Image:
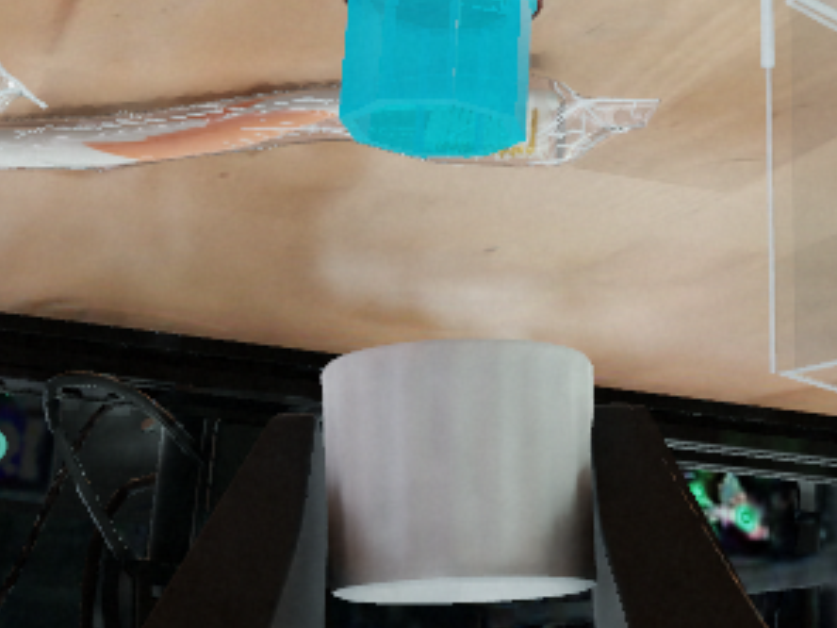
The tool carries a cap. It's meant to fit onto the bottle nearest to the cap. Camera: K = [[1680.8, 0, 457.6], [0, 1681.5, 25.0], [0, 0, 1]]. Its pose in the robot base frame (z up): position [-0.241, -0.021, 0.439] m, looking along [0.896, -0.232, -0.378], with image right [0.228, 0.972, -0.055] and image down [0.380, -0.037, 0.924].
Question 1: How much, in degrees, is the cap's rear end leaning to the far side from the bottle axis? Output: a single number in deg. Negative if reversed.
-1
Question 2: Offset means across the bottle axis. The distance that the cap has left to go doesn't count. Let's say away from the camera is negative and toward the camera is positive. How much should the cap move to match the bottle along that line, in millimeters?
-7.3 mm
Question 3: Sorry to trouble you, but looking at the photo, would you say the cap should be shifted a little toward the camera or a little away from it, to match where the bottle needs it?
away
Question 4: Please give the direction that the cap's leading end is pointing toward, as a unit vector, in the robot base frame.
[-0.01, -0.09, -1.00]
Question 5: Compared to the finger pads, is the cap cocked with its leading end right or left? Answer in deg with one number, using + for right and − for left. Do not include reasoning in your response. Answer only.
0
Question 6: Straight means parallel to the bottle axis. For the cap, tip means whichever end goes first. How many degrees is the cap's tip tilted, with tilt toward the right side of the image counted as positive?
-5°
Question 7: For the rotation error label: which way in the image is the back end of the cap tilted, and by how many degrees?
Right, 5°
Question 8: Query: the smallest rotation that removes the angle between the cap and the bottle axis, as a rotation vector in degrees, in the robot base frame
[5, 0, 0]
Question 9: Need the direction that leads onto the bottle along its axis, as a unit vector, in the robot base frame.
[0.00, 0.00, -1.00]
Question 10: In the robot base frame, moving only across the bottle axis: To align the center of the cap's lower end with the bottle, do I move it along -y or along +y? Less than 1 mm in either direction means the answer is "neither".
-y
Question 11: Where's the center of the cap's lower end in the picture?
[456, 367]
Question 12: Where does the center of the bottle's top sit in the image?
[432, 129]
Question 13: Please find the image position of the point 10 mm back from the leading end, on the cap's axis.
[461, 487]
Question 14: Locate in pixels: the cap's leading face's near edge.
[460, 337]
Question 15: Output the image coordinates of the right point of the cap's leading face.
[591, 363]
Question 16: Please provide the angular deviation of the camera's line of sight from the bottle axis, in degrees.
71
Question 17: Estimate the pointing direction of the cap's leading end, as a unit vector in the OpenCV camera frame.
[-0.04, -0.92, 0.39]
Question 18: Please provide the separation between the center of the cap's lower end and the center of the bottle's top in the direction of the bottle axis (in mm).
23.7
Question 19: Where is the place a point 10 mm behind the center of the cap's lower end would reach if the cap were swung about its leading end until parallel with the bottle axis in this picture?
[450, 488]
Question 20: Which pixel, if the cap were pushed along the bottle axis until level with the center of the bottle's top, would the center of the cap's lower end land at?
[471, 105]
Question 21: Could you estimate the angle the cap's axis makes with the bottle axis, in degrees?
5
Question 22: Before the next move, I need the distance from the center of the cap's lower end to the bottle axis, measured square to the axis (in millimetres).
8.1
